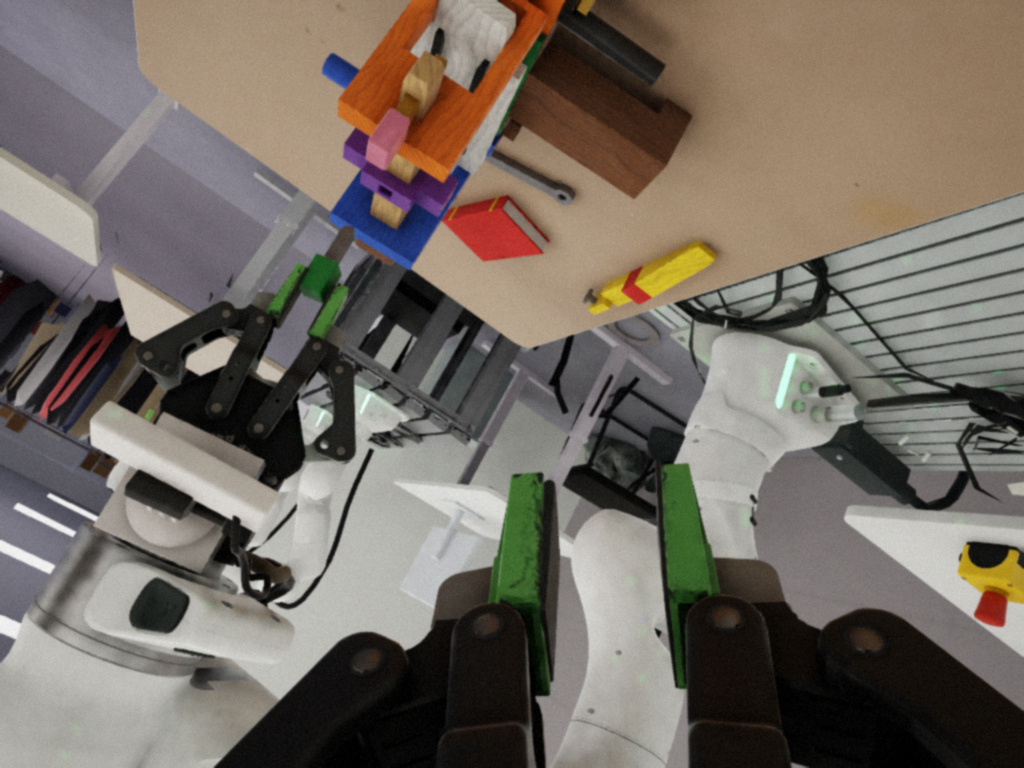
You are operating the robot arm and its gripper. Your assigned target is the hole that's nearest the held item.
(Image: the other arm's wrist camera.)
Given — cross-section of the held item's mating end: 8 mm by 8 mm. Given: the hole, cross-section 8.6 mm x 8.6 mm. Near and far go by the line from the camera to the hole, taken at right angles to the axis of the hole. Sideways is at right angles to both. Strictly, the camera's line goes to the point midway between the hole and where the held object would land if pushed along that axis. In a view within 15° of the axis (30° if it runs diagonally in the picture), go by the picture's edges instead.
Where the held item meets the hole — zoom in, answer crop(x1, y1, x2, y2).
crop(310, 150, 440, 280)
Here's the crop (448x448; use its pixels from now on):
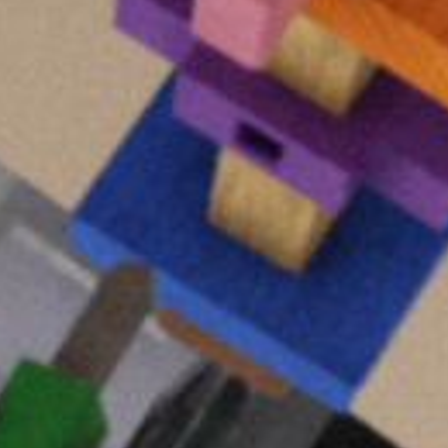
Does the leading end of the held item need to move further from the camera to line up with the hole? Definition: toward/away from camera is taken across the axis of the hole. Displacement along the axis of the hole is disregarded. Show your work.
Leading end at x=141, y=269, hole at x=259, y=144
Gap along the axis ≈ 32.4 mm
Pushed straight in, it lands at x=232, y=136
Its miss has a component of 9.0 px further from the camera
Scale that way ≈ 2.3 px/mm
Offset = 9.0 / 2.3 = 3.9 mm
Answer: no
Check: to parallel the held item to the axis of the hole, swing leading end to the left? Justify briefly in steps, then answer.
Leading end at x=141, y=269
30 mm back along its center line: x=62, y=398
If it were straight, that would be at x=54, y=397
The difference has a component of 7.7 px to the right
At about 5.83 px/mm, that's 7.7 / 5.83 = 1.3 mm
Its rear end leans asin(1.3 / 30) = 2° that way, so its leading end points to the left
Answer: no
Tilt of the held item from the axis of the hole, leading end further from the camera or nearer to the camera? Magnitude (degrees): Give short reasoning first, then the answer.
If it were straight, the held item would be seen about 68° from end-on
It's seen about 65° from end-on
Its rear end leans 68 - 65 = 3° nearer to the camera, so its leading end points further from the camera
Answer: further, 3°
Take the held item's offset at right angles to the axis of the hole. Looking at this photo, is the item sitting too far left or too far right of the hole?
It's sitting too far left.
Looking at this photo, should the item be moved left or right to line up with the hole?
It should be moved right.
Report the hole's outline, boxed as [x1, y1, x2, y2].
[235, 119, 283, 169]
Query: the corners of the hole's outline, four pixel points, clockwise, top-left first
x=239, y=119, x=283, y=147, x=278, y=169, x=235, y=142
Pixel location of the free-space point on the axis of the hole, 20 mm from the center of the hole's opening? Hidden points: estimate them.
x=204, y=226
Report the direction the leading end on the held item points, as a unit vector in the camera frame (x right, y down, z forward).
[0.39, -0.85, 0.35]
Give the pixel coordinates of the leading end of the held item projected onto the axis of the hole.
x=168, y=278
